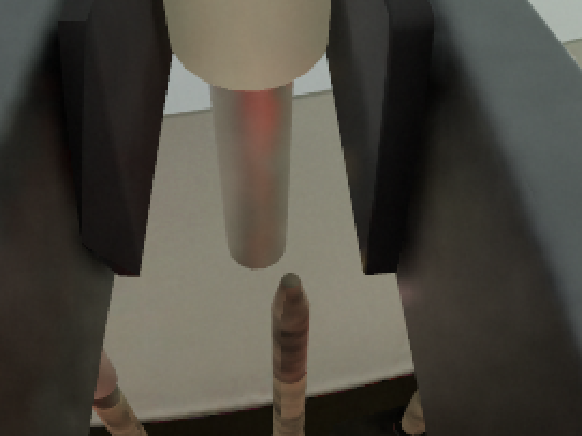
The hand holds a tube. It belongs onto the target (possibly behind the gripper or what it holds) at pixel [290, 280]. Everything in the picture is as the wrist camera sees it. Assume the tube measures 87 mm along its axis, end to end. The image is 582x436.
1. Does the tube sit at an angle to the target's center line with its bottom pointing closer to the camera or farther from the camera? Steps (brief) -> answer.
Bottom at (256, 243)
50 mm back along its center line: (252, 100)
If it were straight, that would be at (246, 68)
The difference has a component of 30.2 px closer to the camera
At about 4.51 px/mm, that's 30.2 / 4.51 = 6.7 mm
Its tail end leans asin(6.7 / 50) = 8° that way, so its bottom points farther from the camera
=> Farther

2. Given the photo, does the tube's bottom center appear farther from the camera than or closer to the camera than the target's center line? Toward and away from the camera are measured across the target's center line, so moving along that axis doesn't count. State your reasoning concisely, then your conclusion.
Bottom at (256, 243), target at (290, 280)
Gap along the axis ≈ 9.7 mm
Pushed straight on, it lands at (258, 266)
Its miss has a component of 14.5 px farther from the camera
Scale that way ≈ 3.86 px/mm
Offset = 14.5 / 3.86 = 3.8 mm
=> Farther

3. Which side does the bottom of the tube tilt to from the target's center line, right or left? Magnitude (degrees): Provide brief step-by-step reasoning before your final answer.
Bottom at (256, 243)
50 mm back along its center line: (252, 100)
If it were straight, that would be at (246, 68)
The difference has a component of 5.6 px right
At about 6.58 px/mm, that's 5.6 / 6.58 = 0.9 mm
Its tail end leans asin(0.9 / 50) = 1° that way, so its bottom points left
=> Left, 1 deg
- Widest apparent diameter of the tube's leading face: 59 px
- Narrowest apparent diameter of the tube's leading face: 50 px
